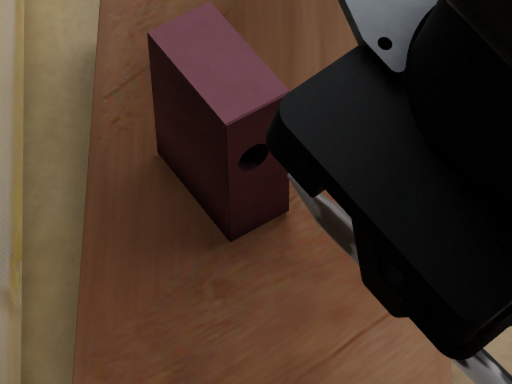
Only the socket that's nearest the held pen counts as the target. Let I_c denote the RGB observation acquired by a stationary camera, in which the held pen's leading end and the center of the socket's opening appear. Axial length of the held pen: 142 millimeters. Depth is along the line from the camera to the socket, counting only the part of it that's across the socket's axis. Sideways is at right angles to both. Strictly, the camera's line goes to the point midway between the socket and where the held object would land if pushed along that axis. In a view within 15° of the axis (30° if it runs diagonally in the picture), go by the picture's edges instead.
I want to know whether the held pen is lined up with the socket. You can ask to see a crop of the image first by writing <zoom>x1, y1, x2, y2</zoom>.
<zoom>170, 20, 400, 250</zoom>
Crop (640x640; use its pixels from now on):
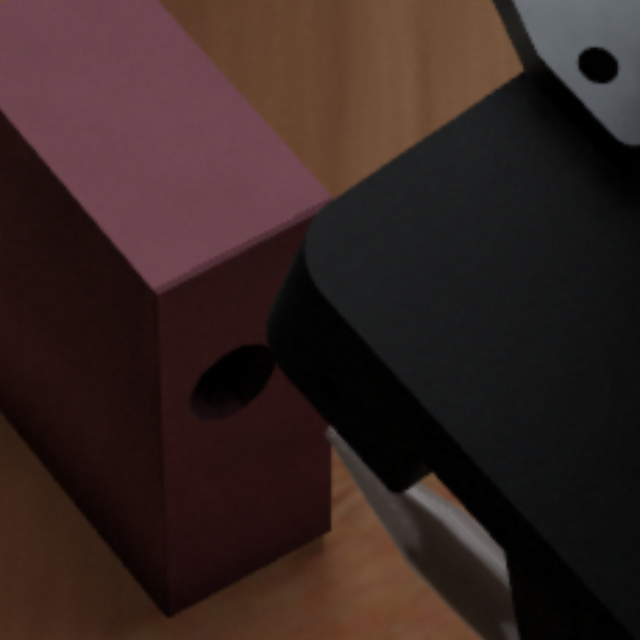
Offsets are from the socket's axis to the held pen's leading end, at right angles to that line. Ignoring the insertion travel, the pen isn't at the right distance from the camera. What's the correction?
Move it farther from the camera.
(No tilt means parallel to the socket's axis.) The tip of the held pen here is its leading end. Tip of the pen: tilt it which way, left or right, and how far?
4° to the right
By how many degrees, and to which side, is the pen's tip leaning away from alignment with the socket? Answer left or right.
4 degrees, left
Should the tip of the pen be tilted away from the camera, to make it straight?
Yes
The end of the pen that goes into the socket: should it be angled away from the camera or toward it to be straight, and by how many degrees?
Away from the camera, 13°
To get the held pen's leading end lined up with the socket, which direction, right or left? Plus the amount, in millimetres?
4.3 mm left
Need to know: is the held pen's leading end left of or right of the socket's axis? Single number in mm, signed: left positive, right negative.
-4.3
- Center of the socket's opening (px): [232, 382]
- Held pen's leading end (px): [328, 430]
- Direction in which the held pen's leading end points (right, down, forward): [-0.67, -0.68, 0.30]
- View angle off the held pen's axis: 73 degrees
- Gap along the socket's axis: 15.1 mm
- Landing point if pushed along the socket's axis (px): [244, 332]
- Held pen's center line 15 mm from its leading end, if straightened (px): [413, 530]
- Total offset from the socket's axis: 7.3 mm
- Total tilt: 14 degrees
